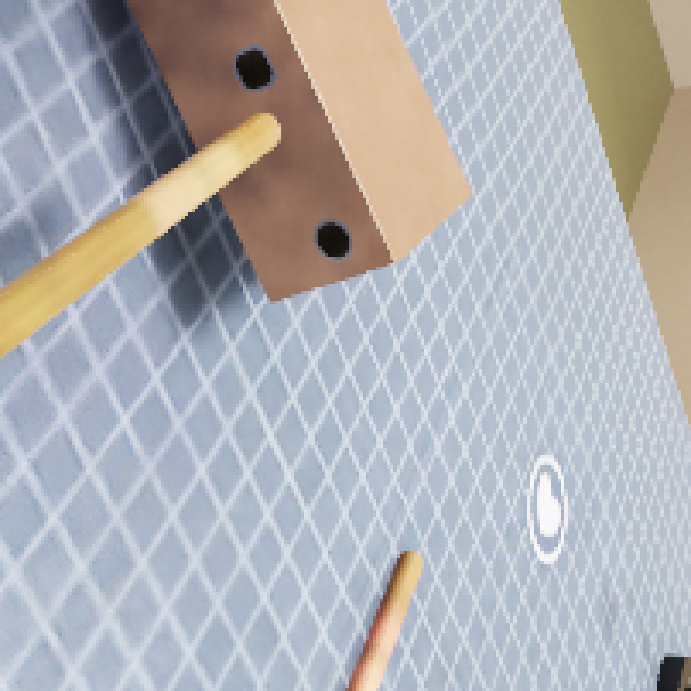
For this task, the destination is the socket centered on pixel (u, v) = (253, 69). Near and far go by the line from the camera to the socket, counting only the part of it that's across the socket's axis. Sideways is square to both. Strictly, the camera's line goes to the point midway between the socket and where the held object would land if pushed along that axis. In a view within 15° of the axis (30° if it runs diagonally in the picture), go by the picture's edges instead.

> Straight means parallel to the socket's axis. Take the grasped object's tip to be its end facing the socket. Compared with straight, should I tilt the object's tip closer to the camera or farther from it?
Closer to the camera.
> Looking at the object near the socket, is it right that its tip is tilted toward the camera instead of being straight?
No
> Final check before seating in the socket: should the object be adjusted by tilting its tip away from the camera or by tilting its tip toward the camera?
It should be adjusted by tilting its tip 9.8° toward the camera.
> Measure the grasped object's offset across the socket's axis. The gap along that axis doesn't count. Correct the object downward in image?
No
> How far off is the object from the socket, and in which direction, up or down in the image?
11.6 mm down
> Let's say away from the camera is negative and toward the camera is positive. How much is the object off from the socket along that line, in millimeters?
+11.0 mm
